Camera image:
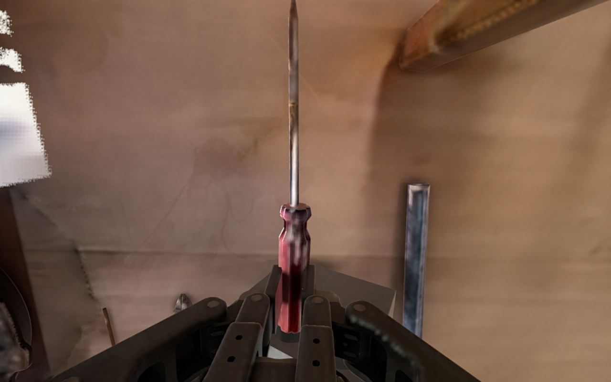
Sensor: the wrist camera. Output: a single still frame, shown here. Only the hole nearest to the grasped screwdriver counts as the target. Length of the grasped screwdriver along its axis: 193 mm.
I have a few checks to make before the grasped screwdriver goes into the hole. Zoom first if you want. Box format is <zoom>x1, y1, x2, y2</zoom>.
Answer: <zoom>200, 212, 370, 382</zoom>
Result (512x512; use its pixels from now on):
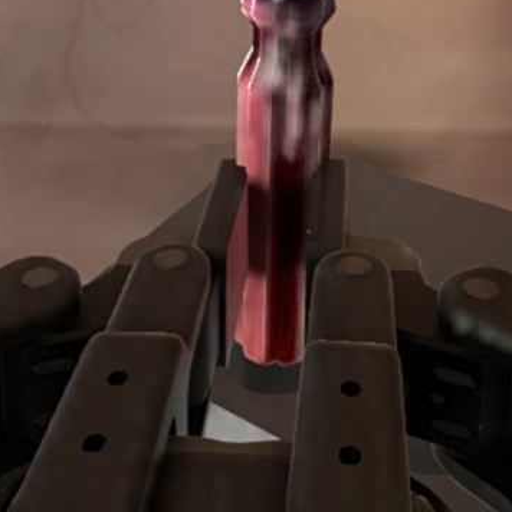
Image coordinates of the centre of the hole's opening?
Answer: (275, 352)
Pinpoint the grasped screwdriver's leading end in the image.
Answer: (277, 341)
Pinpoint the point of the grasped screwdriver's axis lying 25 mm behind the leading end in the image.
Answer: (279, 243)
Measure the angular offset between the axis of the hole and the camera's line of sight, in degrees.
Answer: 46
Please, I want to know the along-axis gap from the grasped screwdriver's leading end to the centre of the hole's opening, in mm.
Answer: 4.8
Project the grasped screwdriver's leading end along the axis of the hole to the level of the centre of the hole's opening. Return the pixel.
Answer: (277, 359)
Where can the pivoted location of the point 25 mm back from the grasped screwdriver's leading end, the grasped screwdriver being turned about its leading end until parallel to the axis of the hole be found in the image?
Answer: (277, 245)
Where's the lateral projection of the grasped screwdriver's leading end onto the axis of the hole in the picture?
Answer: (275, 335)
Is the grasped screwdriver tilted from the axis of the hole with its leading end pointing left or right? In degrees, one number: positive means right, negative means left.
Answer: -1
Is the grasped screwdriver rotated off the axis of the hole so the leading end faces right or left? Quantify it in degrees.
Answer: 1 deg left
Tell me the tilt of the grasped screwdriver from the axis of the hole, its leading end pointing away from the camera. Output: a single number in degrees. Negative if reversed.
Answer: -1
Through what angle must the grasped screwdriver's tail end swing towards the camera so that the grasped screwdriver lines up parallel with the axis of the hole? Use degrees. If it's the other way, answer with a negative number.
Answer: 1
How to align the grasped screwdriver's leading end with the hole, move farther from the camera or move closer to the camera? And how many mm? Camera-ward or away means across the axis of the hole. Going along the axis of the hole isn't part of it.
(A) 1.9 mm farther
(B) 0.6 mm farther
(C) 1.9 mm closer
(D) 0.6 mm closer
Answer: A
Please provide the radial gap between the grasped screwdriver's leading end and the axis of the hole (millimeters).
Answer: 1.9
